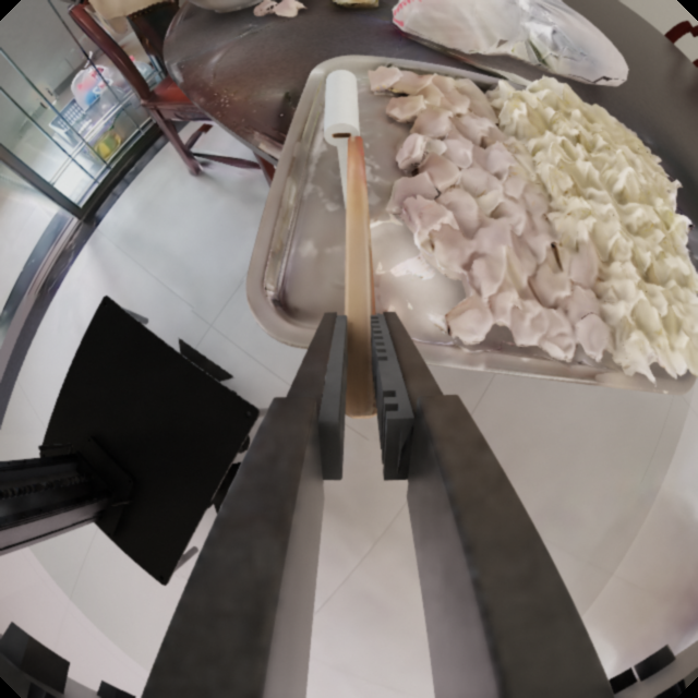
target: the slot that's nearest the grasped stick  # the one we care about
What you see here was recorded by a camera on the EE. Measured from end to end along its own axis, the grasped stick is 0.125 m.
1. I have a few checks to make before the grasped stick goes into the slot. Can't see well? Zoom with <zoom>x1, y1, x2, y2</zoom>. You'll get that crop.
<zoom>290, 120, 400, 230</zoom>
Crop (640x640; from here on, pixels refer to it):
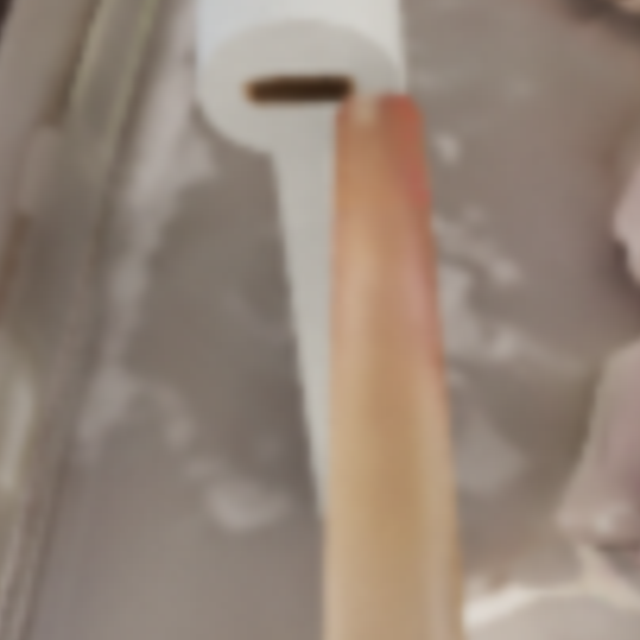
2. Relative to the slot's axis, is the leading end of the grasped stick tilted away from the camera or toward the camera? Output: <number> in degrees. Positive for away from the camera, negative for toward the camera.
13
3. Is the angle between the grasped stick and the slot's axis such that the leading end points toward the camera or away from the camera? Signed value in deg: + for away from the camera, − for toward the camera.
13
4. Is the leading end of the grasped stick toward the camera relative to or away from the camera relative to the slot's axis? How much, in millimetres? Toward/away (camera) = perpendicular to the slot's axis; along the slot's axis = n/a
0.1 mm toward
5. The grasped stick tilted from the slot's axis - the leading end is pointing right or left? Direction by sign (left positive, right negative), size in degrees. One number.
0
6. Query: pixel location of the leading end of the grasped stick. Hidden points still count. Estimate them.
(378, 102)
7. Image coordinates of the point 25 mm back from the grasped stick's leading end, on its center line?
(384, 275)
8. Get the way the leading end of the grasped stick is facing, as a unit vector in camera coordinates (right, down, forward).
[0.00, -0.93, 0.38]
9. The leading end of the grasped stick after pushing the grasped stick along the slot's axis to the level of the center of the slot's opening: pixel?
(377, 87)
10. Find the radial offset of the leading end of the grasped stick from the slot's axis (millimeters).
6.3
